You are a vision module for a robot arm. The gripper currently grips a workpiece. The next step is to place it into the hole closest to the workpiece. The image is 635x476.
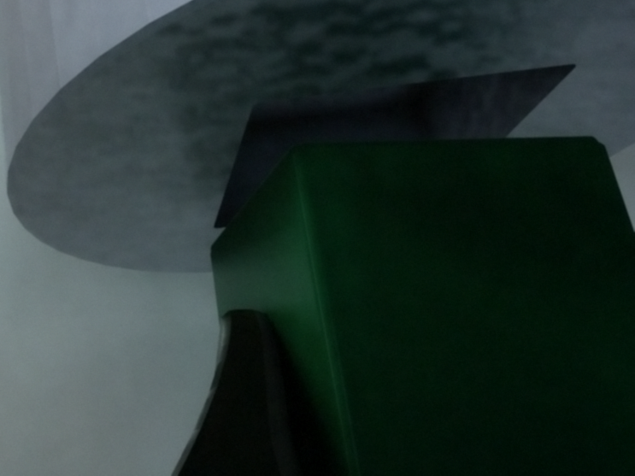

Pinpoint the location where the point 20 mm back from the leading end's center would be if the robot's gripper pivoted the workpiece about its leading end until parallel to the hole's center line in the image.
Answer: [417, 311]
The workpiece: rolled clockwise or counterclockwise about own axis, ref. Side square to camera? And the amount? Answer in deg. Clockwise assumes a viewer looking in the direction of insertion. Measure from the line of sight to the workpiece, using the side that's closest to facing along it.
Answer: 28° clockwise
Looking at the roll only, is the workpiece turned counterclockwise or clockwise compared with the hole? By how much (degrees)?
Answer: 6° clockwise
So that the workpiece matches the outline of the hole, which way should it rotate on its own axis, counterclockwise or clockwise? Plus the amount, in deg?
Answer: 6° counterclockwise
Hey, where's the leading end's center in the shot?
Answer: [381, 196]
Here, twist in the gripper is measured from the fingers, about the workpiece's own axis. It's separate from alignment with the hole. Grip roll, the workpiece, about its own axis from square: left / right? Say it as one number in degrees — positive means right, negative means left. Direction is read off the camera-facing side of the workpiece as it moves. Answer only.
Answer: 9
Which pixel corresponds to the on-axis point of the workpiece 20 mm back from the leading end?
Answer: [407, 314]
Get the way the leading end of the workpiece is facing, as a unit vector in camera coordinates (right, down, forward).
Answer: [-0.11, -0.92, 0.38]
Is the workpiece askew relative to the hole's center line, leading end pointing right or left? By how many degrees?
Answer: 5° right
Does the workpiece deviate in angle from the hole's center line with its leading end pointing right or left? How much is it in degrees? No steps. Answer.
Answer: 5° right
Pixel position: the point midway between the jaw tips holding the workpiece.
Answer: [429, 360]
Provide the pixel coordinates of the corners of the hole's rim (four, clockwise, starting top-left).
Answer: [253, 102], [579, 63], [448, 194], [212, 229]
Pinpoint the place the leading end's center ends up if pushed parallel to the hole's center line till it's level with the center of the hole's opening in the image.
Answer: [366, 148]
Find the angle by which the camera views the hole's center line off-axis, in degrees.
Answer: 69
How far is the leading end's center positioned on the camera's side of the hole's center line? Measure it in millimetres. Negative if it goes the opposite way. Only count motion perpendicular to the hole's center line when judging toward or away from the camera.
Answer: 4.9
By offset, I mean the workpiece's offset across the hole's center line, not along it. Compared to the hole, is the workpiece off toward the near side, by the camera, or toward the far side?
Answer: Toward the near side, 4.9 mm.
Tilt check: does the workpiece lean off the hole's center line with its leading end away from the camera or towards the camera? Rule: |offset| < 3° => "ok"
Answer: ok
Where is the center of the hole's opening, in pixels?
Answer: [370, 157]
